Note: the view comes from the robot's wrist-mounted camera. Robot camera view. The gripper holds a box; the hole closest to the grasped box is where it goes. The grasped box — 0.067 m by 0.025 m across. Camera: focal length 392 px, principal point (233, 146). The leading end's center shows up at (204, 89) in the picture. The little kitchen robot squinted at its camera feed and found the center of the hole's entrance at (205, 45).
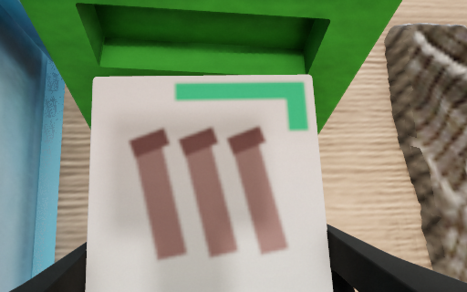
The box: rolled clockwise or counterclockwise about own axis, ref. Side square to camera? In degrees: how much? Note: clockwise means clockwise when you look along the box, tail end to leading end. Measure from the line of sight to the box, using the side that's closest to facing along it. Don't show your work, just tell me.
clockwise, 1°
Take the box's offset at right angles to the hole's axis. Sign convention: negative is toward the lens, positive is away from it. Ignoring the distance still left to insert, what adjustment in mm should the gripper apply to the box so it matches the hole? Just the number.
-14.3
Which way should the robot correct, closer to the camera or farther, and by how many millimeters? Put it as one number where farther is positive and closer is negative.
-14.3 mm
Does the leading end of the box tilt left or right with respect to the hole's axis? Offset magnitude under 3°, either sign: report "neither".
left
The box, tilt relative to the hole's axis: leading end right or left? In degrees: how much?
left, 4°
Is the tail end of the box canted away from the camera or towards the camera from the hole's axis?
away
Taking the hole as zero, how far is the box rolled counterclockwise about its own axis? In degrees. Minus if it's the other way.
0
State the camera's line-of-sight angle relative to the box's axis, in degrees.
69°
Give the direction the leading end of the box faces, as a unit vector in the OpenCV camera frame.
[-0.05, -0.97, 0.23]
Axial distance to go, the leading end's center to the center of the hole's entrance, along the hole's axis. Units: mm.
7.0 mm
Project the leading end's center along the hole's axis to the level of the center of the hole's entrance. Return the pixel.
(205, 72)
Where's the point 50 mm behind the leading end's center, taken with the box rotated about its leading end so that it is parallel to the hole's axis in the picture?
(198, 239)
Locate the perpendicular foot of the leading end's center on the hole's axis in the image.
(204, 63)
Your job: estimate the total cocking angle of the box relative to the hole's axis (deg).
12°
